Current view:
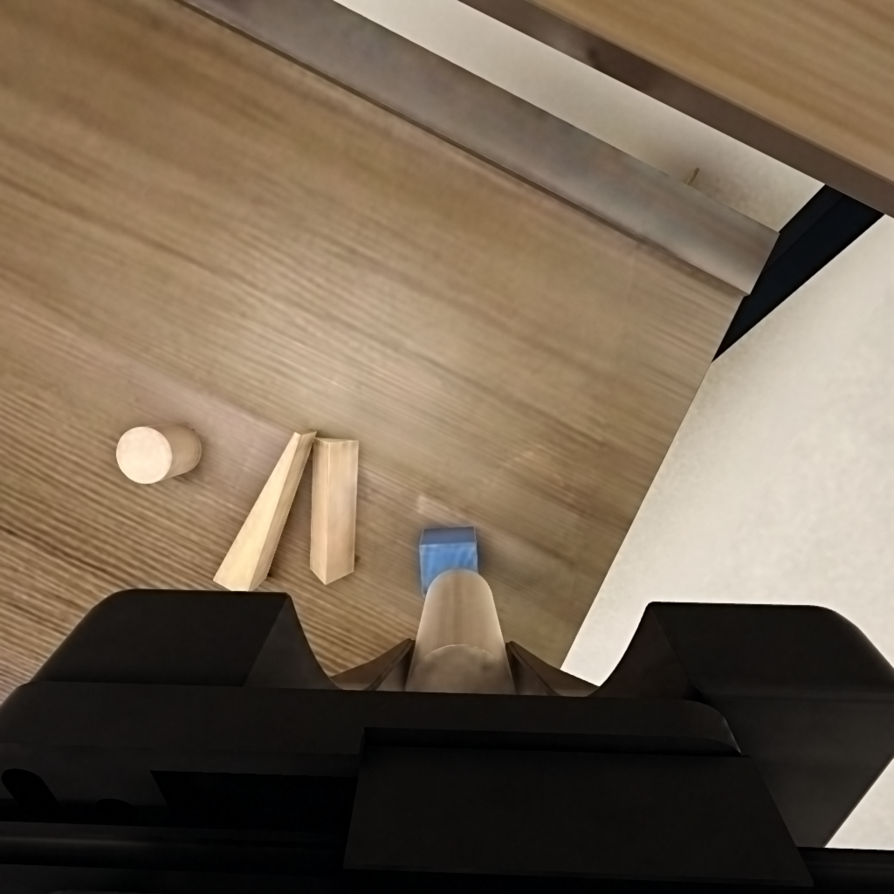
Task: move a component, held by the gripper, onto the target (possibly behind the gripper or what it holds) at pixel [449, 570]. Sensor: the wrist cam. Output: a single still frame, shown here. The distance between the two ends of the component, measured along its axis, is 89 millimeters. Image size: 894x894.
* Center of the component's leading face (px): (459, 601)
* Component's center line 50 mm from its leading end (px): (459, 644)
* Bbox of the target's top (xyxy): [418, 541, 479, 599]
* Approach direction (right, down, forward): [0.02, -0.11, 0.99]
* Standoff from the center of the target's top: 36.7 mm
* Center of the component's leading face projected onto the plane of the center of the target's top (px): (458, 571)
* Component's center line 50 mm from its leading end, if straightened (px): (460, 663)
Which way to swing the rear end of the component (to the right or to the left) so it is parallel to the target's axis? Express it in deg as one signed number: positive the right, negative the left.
0
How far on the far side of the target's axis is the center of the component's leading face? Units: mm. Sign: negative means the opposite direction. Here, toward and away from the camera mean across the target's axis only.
0.3
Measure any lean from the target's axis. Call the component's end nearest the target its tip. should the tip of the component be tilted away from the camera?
no
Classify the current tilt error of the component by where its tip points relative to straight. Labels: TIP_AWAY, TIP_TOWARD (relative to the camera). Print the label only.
TIP_AWAY
